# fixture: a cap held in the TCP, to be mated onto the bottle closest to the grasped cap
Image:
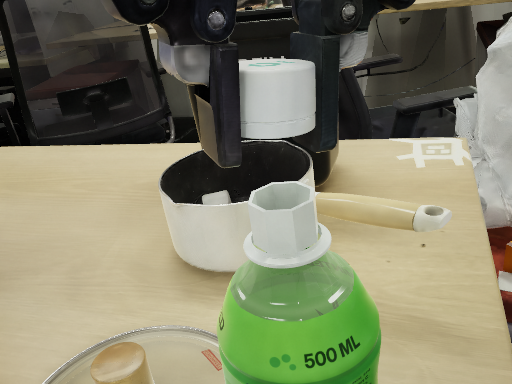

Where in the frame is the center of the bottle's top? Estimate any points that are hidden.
(281, 195)

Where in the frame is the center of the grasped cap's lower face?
(269, 127)

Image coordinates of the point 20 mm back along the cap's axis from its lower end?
(268, 65)

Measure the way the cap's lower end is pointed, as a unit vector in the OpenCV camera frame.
[0.04, 0.93, 0.36]

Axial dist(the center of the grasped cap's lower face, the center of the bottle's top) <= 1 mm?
No

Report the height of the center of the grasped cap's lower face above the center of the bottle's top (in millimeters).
25.5 mm

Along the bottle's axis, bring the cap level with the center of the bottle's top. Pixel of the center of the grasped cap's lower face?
(278, 196)

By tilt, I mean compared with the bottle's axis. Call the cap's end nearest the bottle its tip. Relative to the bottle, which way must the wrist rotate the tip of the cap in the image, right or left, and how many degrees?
Right, 5 degrees

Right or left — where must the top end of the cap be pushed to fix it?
It must be pushed to the left.

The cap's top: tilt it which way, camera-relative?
Toward the camera.

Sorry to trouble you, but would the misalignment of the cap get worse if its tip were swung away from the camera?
No
